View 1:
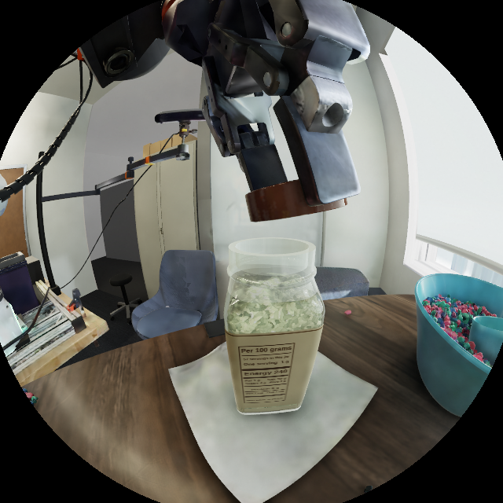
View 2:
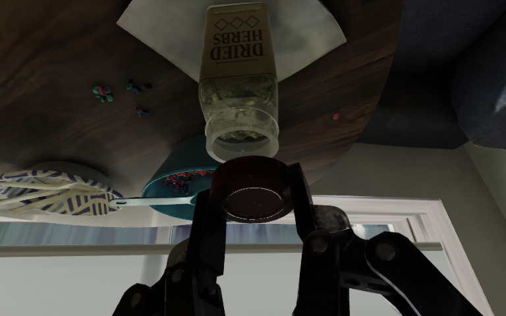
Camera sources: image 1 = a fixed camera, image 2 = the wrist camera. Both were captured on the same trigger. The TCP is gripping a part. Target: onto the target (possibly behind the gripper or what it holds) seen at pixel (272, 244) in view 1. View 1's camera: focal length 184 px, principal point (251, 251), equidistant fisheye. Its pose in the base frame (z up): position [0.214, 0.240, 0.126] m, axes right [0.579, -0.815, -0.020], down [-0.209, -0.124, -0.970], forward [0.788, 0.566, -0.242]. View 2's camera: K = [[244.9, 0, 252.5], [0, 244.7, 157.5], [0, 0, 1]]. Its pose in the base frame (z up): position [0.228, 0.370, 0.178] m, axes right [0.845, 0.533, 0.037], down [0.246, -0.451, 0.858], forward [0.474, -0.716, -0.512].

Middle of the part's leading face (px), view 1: (298, 211)
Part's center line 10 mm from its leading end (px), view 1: (294, 189)
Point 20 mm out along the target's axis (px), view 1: (271, 197)
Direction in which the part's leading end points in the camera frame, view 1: [0.22, 0.95, 0.24]
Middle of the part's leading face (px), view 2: (253, 183)
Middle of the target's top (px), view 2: (242, 148)
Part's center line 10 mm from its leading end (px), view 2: (253, 199)
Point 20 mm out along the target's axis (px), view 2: (243, 183)
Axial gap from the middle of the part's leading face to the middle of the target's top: 14.2 mm
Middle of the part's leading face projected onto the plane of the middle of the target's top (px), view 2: (252, 160)
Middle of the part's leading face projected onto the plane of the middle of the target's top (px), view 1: (298, 242)

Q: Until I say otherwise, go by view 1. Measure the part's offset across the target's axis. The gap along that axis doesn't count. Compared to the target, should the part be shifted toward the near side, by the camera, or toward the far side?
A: Toward the near side, 6.5 mm.

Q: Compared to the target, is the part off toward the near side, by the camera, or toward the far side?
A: Toward the far side, 6.5 mm.

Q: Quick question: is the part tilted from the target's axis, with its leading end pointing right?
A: Yes

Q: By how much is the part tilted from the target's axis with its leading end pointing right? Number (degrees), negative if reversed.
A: 11

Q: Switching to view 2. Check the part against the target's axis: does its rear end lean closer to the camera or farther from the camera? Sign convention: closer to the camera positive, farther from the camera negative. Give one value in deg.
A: 12

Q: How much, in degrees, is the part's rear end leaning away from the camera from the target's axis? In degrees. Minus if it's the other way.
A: -12

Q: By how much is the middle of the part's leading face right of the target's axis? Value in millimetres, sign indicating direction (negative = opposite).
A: 5.0
